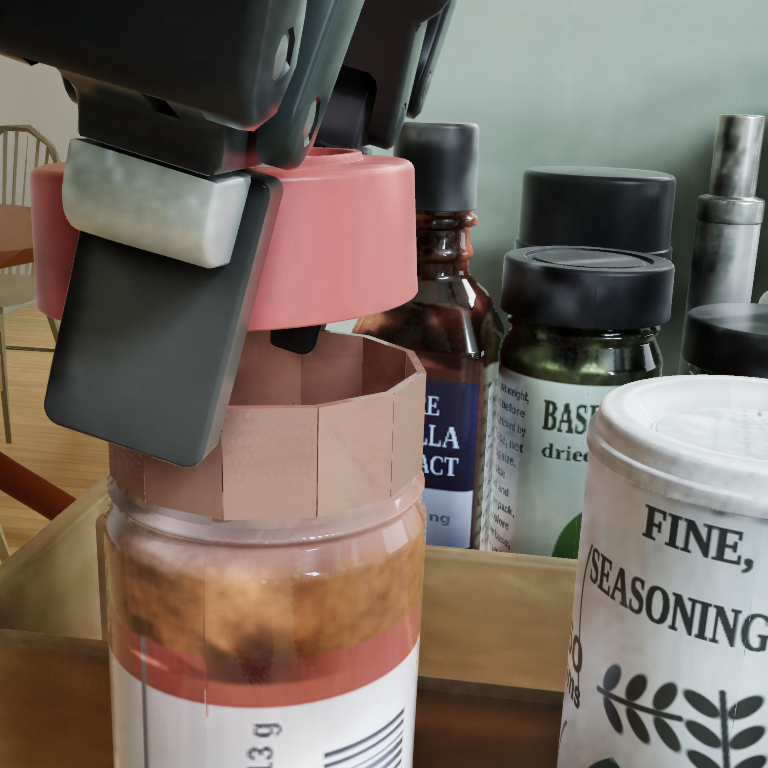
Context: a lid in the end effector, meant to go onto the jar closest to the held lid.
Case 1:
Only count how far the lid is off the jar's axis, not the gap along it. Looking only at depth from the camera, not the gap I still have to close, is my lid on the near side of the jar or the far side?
It's on the near side.

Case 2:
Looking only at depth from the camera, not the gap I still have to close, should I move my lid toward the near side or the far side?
Toward the far side.

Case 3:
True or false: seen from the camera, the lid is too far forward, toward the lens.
True

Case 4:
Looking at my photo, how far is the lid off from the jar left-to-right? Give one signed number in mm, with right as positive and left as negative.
-5 mm

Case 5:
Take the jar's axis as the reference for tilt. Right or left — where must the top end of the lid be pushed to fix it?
It must be pushed to the right.

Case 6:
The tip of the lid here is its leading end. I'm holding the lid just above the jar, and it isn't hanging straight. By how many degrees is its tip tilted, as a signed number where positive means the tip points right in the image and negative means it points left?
2°
